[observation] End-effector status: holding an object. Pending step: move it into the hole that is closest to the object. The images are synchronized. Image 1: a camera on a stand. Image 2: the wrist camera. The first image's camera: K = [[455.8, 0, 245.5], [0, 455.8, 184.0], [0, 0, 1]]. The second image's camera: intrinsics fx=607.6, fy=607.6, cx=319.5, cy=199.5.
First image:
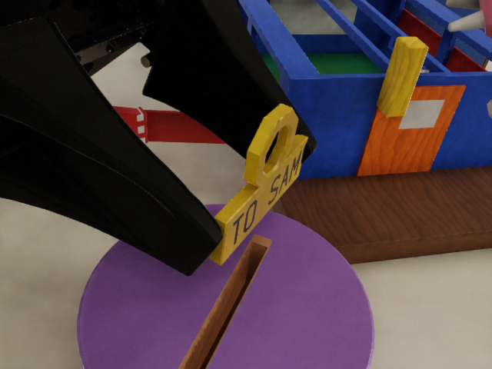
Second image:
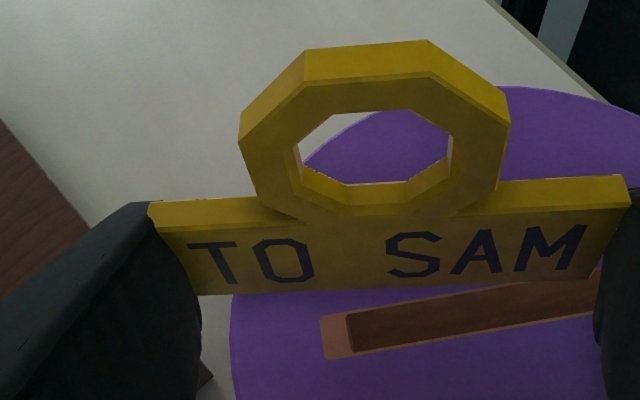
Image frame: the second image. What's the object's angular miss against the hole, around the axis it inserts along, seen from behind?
8 degrees clockwise

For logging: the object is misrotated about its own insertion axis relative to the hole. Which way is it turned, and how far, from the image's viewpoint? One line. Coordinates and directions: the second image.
clockwise 8 degrees

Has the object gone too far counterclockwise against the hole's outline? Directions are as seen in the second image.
No

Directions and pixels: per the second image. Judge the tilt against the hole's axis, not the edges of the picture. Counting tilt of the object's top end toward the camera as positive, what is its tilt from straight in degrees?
-2°

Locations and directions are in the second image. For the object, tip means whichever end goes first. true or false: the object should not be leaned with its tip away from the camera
false

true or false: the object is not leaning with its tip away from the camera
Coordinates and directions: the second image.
true

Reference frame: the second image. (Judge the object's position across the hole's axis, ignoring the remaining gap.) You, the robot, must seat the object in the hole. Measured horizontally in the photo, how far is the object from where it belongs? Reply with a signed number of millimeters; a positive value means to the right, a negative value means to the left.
-18 mm

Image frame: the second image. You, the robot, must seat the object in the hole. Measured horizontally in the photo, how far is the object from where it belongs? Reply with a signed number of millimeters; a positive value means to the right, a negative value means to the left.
-18 mm

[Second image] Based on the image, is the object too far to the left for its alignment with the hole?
Yes

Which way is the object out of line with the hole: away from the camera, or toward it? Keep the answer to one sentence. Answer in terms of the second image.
It is out of line toward the camera.
